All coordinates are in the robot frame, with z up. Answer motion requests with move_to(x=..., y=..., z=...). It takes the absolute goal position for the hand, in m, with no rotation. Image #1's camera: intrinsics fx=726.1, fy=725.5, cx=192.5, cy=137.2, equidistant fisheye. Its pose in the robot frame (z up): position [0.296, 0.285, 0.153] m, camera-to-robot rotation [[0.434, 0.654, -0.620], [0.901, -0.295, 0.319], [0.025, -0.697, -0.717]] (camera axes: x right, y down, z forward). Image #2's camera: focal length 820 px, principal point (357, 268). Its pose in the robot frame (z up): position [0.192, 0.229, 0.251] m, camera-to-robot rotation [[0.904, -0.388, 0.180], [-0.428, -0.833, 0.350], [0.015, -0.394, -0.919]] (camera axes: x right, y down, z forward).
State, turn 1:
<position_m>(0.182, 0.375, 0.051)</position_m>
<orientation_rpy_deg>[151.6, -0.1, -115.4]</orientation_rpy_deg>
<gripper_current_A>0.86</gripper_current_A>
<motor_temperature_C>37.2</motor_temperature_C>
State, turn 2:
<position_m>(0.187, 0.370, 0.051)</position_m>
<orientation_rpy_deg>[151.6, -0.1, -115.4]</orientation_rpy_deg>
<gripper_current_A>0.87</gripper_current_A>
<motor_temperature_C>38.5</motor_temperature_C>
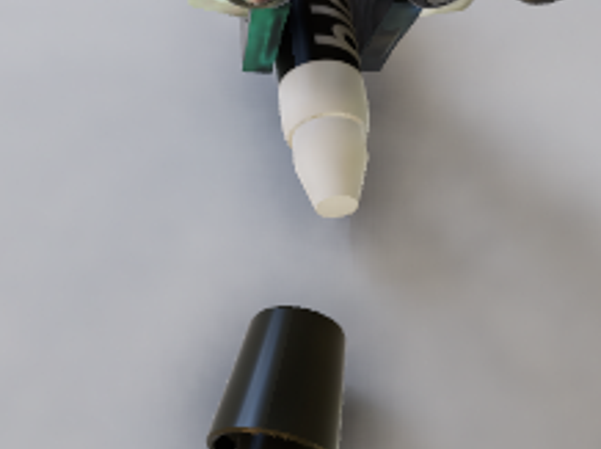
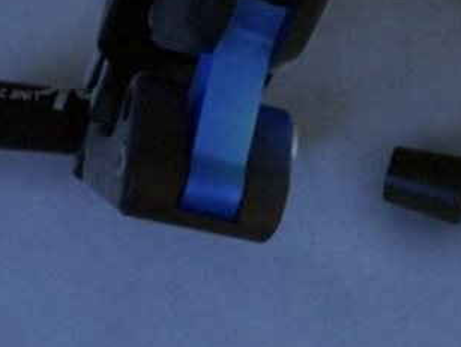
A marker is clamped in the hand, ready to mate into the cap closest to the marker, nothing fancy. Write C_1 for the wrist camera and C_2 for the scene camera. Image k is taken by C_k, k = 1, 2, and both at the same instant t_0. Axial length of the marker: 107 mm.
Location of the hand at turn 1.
(0.182, 0.375, 0.051)

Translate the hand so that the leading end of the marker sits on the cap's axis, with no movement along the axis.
move_to(x=0.185, y=0.368, z=0.050)
